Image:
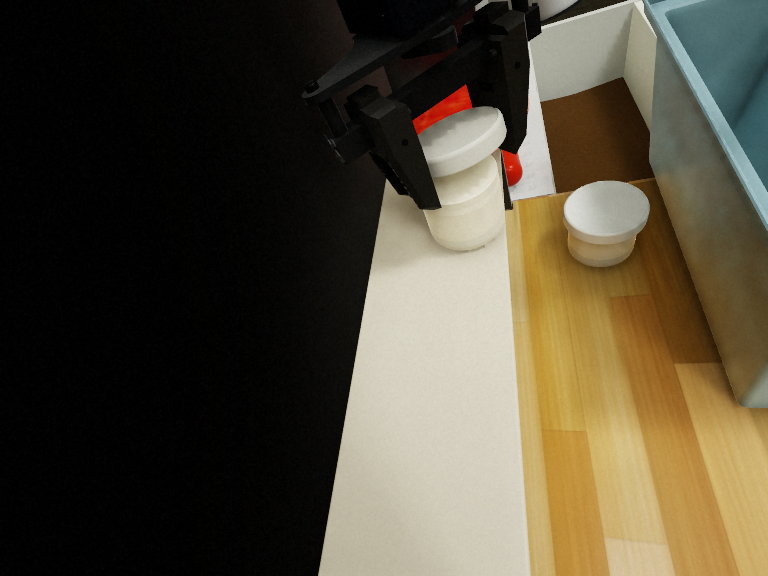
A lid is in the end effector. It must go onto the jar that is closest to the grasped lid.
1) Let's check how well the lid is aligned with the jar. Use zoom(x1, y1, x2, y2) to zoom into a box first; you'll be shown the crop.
zoom(370, 70, 560, 260)
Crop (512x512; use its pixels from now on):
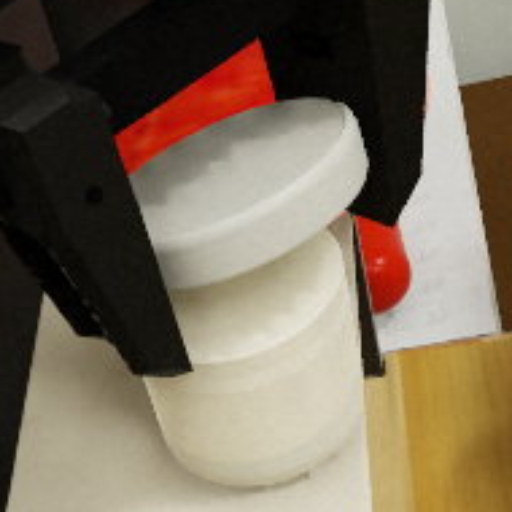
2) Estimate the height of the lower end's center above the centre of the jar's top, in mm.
11 mm
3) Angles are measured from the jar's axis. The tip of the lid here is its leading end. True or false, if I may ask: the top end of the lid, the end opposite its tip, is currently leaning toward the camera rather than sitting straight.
False
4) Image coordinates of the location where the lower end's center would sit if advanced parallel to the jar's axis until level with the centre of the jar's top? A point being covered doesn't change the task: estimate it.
(246, 265)
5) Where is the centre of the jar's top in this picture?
(228, 281)
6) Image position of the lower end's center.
(235, 215)
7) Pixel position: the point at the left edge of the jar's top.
(121, 313)
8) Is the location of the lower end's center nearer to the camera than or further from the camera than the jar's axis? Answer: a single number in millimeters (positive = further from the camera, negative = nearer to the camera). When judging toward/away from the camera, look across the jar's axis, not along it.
3
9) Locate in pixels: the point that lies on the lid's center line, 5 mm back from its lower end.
(225, 188)
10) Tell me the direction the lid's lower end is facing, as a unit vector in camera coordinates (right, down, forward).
[0.44, 0.69, 0.58]
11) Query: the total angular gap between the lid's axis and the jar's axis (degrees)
15°
